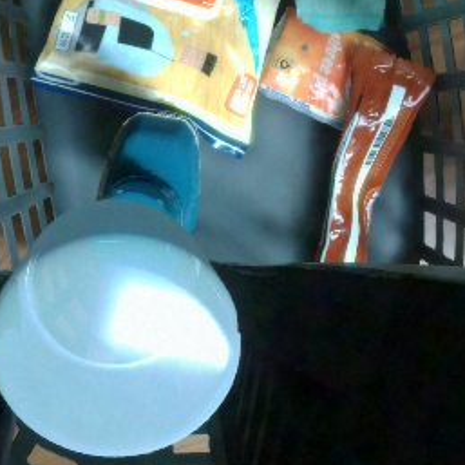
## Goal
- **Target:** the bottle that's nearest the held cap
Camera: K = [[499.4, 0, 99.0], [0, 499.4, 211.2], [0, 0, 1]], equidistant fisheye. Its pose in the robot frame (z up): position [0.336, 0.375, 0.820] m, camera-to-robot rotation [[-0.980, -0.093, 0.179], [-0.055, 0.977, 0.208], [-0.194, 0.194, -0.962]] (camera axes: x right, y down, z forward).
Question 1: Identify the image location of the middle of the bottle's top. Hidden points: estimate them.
(130, 235)
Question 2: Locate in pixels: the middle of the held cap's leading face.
(114, 290)
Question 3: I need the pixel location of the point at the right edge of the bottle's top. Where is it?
(173, 236)
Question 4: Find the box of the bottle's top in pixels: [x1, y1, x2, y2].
[88, 192, 173, 275]
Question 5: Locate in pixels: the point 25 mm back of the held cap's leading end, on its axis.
(114, 354)
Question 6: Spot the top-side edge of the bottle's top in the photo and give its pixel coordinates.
(131, 192)
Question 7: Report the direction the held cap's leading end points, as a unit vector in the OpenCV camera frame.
[0.03, -0.19, 0.98]
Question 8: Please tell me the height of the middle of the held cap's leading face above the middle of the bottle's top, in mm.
61.5 mm
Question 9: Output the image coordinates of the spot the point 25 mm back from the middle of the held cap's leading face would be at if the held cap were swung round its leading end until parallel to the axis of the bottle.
(83, 354)
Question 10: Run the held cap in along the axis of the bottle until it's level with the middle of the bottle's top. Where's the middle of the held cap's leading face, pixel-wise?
(149, 218)
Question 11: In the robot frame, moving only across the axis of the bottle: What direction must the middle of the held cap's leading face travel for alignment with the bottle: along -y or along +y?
+y
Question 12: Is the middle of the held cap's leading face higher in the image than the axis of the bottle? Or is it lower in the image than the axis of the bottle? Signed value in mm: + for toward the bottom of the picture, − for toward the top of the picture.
-5.3
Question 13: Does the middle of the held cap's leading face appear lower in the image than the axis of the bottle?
no
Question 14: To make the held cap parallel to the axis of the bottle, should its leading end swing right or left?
right
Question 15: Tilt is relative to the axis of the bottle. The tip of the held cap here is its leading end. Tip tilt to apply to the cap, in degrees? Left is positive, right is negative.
-9°
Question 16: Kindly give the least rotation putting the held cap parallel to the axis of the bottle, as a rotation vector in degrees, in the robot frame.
[-1, 9, 0]
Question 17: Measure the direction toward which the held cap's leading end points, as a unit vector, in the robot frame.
[0.16, 0.02, -0.99]
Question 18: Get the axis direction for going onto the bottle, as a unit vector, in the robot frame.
[0.00, 0.00, -1.00]
